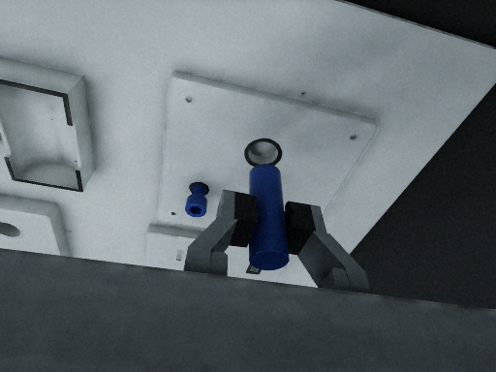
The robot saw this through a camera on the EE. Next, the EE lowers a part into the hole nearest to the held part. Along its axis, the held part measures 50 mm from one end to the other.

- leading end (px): (264, 174)
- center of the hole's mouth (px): (263, 153)
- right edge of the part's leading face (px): (280, 173)
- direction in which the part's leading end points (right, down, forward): [0.00, -0.73, 0.68]
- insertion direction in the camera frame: [0.01, -0.70, 0.72]
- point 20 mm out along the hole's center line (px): (264, 177)
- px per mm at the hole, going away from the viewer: 1.4
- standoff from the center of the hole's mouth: 23.4 mm
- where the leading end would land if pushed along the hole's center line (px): (263, 147)

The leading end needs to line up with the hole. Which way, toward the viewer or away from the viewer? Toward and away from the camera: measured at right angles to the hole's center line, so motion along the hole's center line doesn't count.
away

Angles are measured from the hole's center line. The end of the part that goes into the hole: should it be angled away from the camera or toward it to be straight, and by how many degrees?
Away from the camera, 3°
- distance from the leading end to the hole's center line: 5.0 mm
